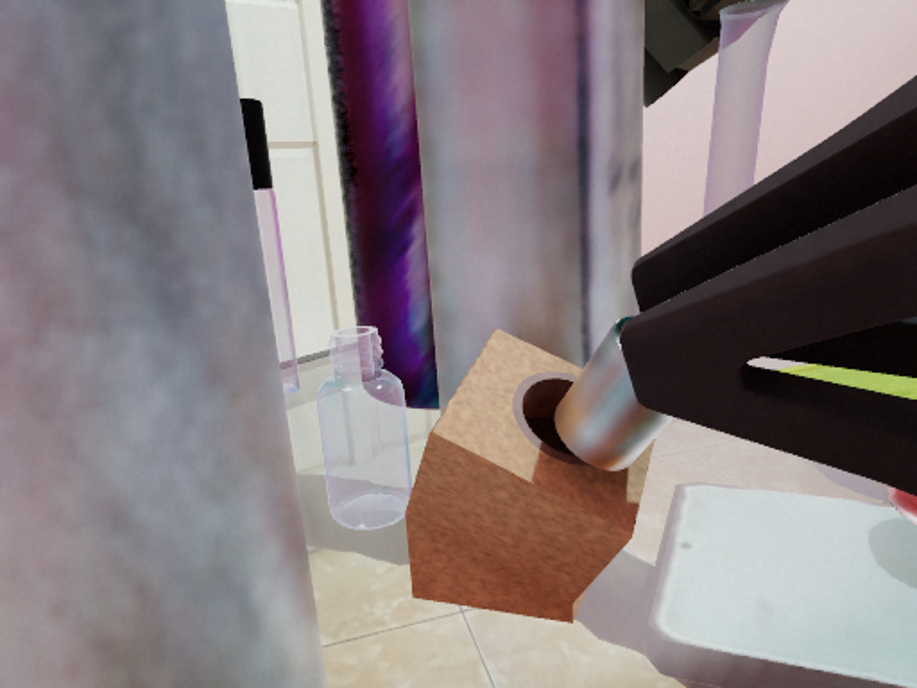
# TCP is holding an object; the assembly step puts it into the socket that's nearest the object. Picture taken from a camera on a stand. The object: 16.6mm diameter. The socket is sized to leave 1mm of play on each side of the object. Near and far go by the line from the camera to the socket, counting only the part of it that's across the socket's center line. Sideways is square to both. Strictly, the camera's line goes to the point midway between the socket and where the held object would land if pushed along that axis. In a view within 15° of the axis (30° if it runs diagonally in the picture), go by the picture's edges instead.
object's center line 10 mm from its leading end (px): (623, 397)
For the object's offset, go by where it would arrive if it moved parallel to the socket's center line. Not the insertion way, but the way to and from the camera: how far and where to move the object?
3 mm farther from the camera
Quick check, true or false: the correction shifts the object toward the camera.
False
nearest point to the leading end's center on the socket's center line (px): (574, 405)
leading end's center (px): (595, 432)
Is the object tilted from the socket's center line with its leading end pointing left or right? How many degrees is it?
left, 5°
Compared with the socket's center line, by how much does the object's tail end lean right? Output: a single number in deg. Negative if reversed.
5
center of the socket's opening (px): (568, 415)
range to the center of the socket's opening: 11.5 cm
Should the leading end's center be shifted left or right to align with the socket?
left
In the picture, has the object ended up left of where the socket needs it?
No
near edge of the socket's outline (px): (548, 446)
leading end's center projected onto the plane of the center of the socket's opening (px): (589, 442)
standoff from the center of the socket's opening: 3 mm
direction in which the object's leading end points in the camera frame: [-0.33, 0.70, 0.63]
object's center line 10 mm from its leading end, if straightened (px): (617, 398)
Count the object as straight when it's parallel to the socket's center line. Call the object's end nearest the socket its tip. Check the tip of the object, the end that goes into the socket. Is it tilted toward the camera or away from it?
Toward the camera
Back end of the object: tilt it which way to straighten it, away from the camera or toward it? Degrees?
Toward the camera, 6°
